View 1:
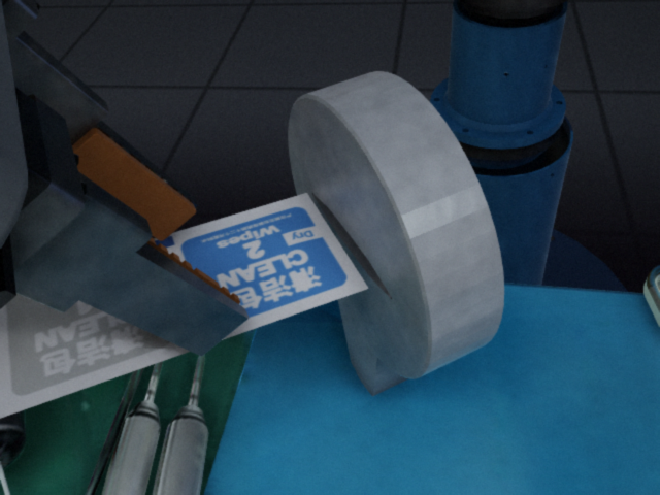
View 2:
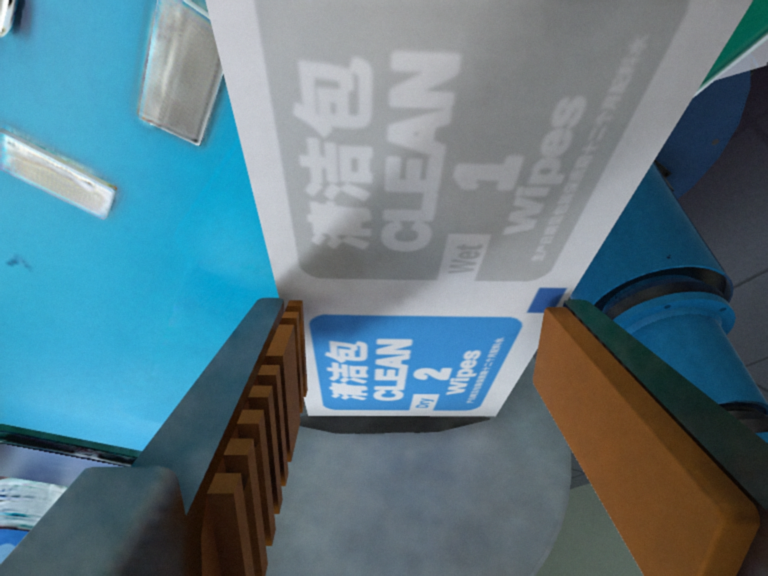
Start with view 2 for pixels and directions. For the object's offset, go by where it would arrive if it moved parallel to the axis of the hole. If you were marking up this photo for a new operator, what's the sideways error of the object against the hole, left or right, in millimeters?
Right, 4 mm

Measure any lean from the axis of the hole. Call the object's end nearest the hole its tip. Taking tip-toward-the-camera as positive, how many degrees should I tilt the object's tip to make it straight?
3 degrees

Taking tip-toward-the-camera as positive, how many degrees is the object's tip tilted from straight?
-3 degrees

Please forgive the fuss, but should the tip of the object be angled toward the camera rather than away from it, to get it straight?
Yes

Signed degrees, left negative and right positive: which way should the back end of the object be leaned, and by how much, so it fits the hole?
-3°

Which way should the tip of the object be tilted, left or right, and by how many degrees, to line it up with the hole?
Right, 3 degrees
